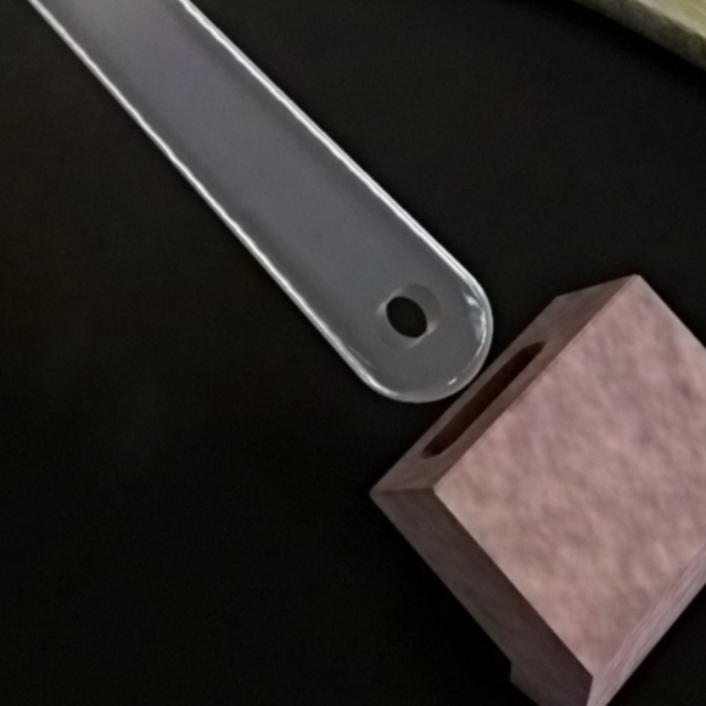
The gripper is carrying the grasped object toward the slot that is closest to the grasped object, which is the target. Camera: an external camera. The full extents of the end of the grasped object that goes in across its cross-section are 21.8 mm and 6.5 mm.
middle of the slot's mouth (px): (482, 399)
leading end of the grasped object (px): (469, 381)
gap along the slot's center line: 2.9 mm
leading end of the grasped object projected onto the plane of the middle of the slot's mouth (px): (483, 398)

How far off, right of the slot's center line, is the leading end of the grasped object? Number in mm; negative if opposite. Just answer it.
0.2

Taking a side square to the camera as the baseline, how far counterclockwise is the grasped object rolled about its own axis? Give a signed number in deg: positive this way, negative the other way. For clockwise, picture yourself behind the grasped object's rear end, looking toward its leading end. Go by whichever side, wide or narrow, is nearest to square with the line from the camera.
20

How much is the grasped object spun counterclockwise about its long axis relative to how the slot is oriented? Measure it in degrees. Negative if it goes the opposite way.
-3

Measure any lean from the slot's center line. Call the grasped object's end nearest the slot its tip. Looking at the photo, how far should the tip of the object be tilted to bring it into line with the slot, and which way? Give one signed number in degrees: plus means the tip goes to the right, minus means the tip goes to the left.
-3°

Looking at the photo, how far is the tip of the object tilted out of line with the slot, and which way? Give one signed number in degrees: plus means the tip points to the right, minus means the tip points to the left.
3°

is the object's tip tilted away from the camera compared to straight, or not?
no

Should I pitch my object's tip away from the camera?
Yes.
